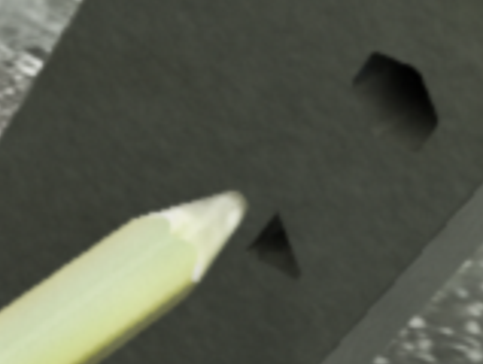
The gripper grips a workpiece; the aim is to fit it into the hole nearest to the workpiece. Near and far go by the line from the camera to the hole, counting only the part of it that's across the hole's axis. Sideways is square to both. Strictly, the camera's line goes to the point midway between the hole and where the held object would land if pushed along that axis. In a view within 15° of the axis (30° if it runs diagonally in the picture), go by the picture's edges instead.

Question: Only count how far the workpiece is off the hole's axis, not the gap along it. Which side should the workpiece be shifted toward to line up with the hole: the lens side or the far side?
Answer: the lens side

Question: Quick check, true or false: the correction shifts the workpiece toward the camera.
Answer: True

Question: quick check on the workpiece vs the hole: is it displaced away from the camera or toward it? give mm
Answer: away from the camera, 2.1 mm

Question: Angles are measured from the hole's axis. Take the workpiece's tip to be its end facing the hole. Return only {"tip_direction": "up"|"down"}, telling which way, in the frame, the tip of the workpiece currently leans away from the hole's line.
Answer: {"tip_direction": "up"}

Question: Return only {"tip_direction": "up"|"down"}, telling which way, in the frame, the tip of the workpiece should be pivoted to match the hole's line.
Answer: {"tip_direction": "down"}

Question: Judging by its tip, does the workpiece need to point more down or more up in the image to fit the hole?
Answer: down
